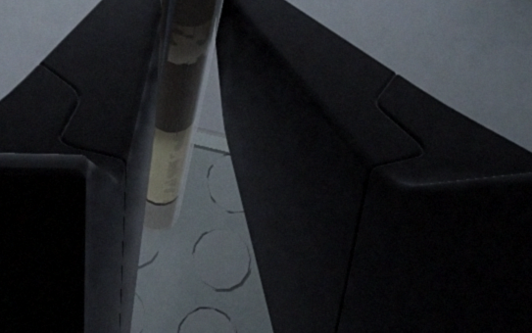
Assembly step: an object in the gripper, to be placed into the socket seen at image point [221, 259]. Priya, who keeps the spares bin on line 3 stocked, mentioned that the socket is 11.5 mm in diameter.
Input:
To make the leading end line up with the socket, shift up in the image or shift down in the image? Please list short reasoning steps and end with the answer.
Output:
Leading end at (156, 209), socket at (221, 259)
Gap along the axis ≈ 5.3 mm
Pushed straight in, it lands at (156, 209)
Its miss has a component of 50.0 px up in the image
Scale that way ≈ 5.11 px/mm
Offset = 50.0 / 5.11 = 9.8 mm
=> Down
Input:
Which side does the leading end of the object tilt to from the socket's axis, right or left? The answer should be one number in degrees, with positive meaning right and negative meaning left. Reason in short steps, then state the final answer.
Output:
Leading end at (156, 209)
50 mm back along its center line: (175, 81)
If it were straight, that would be at (148, 212)
The difference has a component of 29.1 px right
At about 6.64 px/mm, that's 29.1 / 6.64 = 4.4 mm
Its tail end leans asin(4.4 / 50) = 5° that way, so its leading end points left
=> -5
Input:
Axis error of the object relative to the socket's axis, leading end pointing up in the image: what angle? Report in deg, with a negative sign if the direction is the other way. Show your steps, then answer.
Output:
Leading end at (156, 209)
50 mm back along its center line: (175, 81)
If it were straight, that would be at (148, 212)
The difference has a component of 133.2 px up in the image
At about 6.82 px/mm, that's 133.2 / 6.82 = 19.5 mm
Its tail end leans asin(19.5 / 50) = 23° that way, so its leading end points down in the image
=> -23
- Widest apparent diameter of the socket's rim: 61 px
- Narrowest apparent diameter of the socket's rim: 56 px
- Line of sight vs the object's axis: 23 deg
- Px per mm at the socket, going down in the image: 5.2
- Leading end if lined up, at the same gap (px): (223, 261)
